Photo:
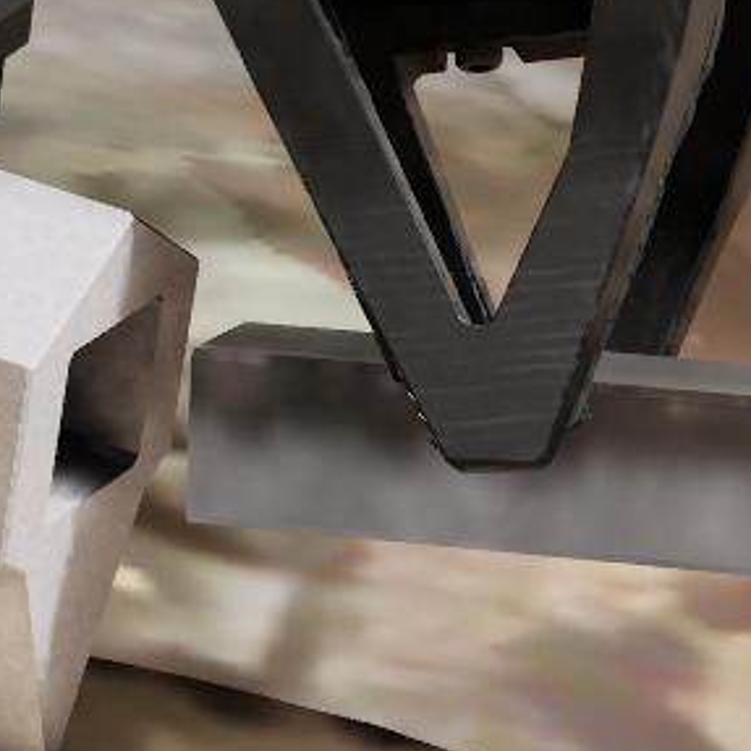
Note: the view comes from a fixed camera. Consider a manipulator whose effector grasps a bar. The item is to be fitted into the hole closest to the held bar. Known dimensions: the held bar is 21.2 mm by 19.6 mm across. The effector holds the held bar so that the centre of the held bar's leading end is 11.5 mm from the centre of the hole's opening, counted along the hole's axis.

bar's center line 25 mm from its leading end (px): [432, 439]
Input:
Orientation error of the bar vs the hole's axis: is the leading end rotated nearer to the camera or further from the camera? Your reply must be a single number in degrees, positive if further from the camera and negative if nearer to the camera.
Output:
-3
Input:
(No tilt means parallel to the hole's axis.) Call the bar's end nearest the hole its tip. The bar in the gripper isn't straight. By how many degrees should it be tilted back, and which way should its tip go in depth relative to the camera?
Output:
3°, tip away from the camera
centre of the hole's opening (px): [104, 409]
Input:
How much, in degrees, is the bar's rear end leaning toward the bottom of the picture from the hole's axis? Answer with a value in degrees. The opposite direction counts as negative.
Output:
-13
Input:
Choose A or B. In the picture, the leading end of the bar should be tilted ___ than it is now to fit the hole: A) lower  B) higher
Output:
B
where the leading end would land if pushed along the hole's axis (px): [126, 389]
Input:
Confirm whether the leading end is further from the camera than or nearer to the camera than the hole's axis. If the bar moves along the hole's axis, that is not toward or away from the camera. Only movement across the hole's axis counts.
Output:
further
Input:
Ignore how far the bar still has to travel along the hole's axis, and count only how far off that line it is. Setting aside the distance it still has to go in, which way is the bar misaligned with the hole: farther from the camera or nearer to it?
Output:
Farther
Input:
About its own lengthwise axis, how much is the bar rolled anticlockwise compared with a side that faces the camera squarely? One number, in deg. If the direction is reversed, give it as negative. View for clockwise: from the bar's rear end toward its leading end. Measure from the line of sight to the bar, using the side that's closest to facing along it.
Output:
+11
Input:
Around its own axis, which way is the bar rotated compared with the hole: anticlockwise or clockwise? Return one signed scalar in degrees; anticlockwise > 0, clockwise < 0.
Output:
-10
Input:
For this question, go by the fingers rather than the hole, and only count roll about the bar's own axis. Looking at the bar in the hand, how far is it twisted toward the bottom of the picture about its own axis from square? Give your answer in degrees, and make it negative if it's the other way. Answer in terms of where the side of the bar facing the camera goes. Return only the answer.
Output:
+23
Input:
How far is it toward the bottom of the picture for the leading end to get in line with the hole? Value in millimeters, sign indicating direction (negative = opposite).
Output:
+3.0
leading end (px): [217, 420]
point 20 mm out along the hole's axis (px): [263, 464]
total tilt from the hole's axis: 13°
